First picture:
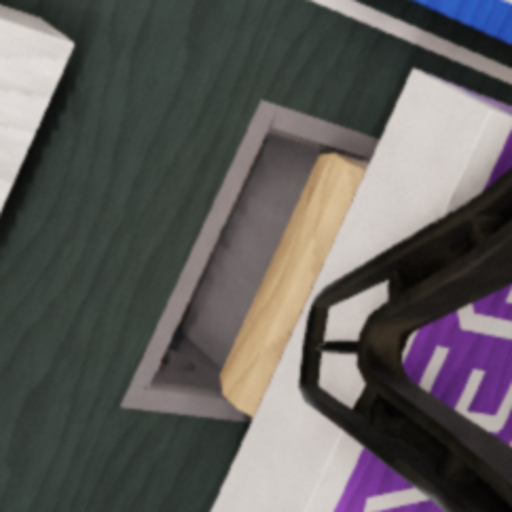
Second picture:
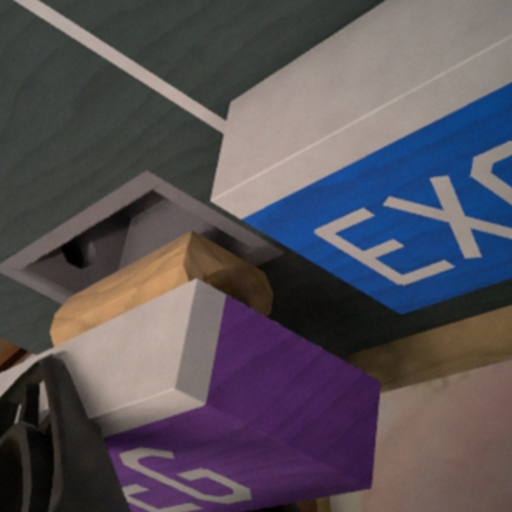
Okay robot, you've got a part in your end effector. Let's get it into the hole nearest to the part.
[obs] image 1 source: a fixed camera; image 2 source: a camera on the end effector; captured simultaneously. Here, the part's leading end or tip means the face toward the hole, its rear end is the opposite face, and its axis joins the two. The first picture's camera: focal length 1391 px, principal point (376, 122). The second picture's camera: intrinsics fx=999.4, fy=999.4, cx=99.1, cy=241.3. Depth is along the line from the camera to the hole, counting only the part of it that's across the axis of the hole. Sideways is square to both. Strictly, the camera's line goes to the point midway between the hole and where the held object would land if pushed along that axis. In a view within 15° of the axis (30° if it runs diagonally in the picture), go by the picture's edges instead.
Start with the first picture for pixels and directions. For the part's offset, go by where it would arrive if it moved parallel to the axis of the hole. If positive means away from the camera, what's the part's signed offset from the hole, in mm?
+5.7 mm
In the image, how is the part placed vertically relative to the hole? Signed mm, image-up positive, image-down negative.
+3.9 mm
